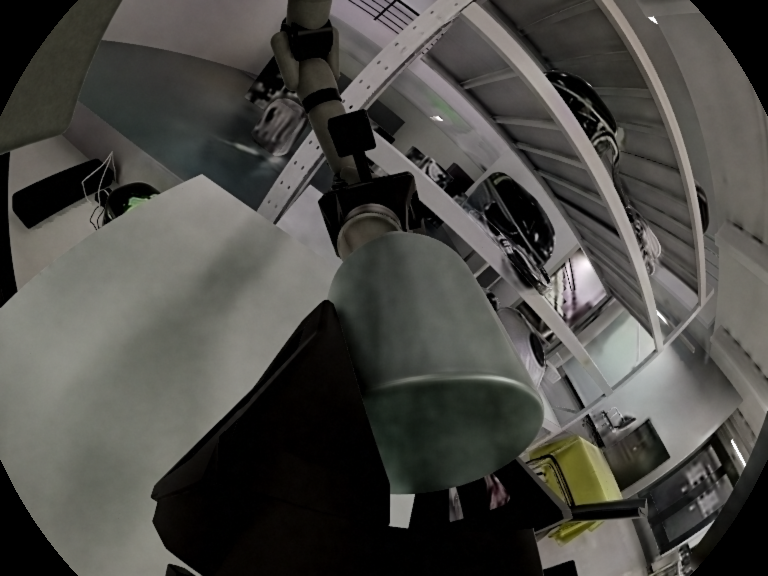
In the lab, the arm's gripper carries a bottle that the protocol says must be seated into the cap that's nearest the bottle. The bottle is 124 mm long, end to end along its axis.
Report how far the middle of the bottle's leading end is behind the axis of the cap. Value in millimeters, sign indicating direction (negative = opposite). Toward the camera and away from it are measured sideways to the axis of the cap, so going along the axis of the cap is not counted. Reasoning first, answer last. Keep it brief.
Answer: Leading end at x=396, y=263, cap at x=371, y=245
Gap along the axis ≈ 40.3 mm
Pushed straight in, it lands at x=393, y=239
Its miss has a component of 5.9 px toward the viewer
Scale that way ≈ 1.24 px/mm
Offset = 5.9 / 1.24 = 4.8 mm
Answer: -4.8
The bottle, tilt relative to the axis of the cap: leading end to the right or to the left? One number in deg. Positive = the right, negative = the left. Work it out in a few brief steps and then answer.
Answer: Leading end at x=396, y=263
50 mm back along its center line: x=403, y=309
If it were straight, that would be at x=402, y=310
The difference has a component of 1.9 px to the right
At about 2.12 px/mm, that's 1.9 / 2.12 = 0.9 mm
Its back end leans asin(0.9 / 50) = 1° that way, so its leading end points to the left
Answer: -1
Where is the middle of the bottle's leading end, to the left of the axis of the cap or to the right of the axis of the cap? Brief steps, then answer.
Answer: Leading end at x=396, y=263, cap at x=371, y=245
Gap along the axis ≈ 40.3 mm
Pushed straight in, it lands at x=393, y=239
Its miss has a component of 22.5 px to the right
Scale that way ≈ 1.34 px/mm
Offset = 22.5 / 1.34 = 16.8 mm
Answer: right
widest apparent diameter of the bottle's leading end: 68 px
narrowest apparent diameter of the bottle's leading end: 60 px
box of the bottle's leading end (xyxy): [362, 231, 429, 291]
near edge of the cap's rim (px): x=369, y=215
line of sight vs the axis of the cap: 23 degrees
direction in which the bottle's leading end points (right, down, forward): [-0.03, -0.51, 0.86]
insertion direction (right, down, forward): [-0.02, -0.52, 0.85]
